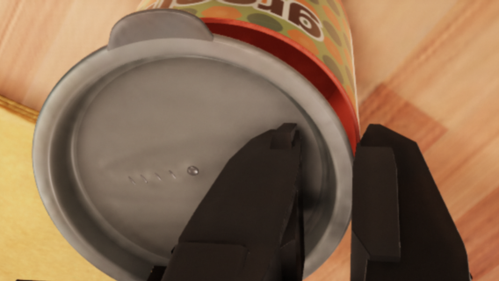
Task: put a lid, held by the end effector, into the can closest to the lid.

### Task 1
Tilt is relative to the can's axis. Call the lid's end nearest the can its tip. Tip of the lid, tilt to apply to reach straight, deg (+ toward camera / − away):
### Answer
5°
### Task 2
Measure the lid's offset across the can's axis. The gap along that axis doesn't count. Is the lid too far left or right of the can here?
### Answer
left
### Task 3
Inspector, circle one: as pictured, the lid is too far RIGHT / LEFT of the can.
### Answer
Left
